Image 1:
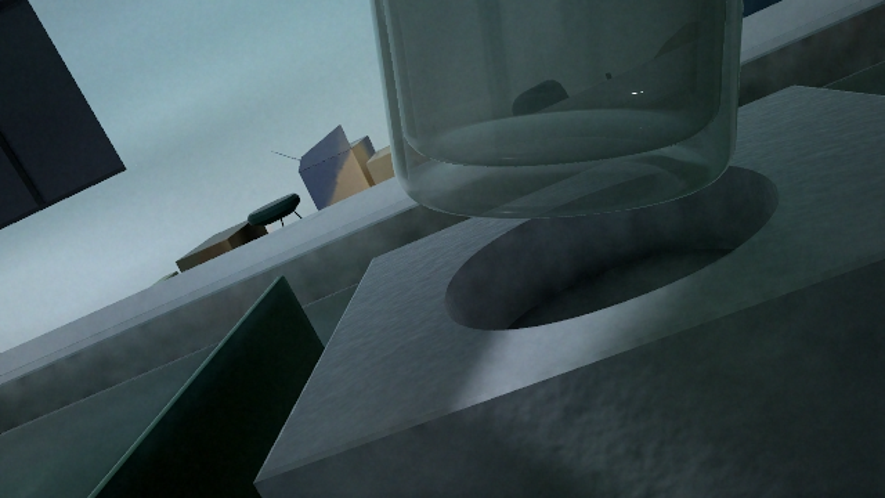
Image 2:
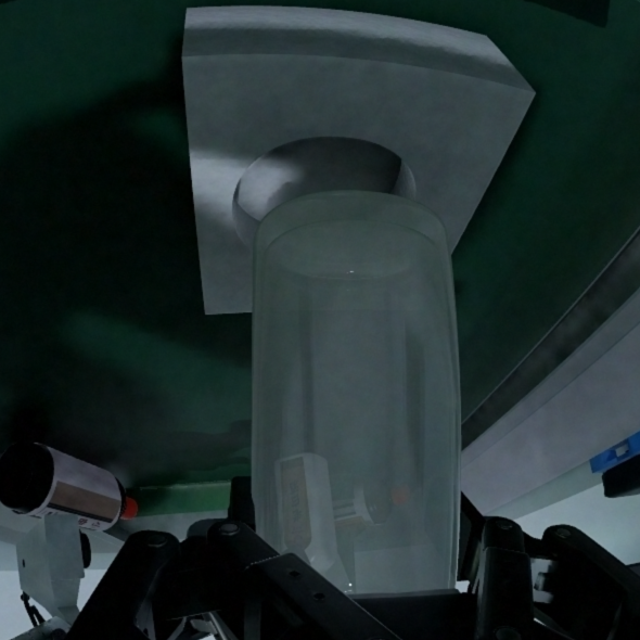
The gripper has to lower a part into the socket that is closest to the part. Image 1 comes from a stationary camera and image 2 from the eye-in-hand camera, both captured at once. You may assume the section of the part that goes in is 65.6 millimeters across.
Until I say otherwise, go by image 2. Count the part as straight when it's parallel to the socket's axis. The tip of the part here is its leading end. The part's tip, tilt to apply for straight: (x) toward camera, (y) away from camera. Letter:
y

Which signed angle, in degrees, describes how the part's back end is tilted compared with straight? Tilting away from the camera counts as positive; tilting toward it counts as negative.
+15.8°

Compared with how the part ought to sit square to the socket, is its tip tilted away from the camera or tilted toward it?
Toward it

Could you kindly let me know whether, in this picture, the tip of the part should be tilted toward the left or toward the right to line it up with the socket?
The tip should be tilted toward the left.

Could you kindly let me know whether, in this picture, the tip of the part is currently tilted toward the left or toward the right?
The tip is tilted toward the right.

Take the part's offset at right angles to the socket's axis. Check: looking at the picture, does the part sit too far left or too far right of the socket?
Too far right

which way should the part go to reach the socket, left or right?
left
